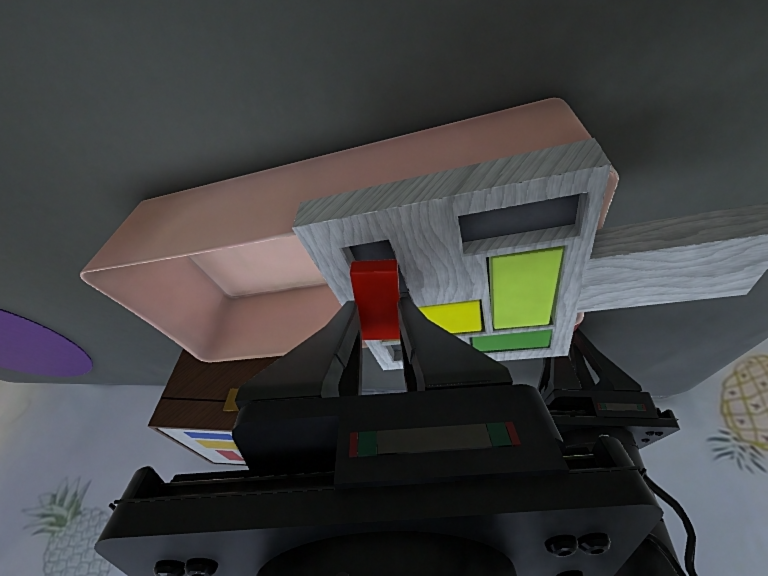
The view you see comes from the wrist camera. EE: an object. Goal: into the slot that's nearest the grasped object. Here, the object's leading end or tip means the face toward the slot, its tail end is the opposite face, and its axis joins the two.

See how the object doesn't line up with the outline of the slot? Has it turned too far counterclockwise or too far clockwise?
clockwise

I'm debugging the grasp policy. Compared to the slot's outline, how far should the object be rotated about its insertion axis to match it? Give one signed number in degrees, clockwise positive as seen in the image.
-12°

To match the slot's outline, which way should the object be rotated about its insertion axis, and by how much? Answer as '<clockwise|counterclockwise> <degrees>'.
counterclockwise 12

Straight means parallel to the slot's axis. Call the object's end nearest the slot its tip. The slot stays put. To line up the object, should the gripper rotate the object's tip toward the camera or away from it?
Rotate the tip 8° toward the camera.
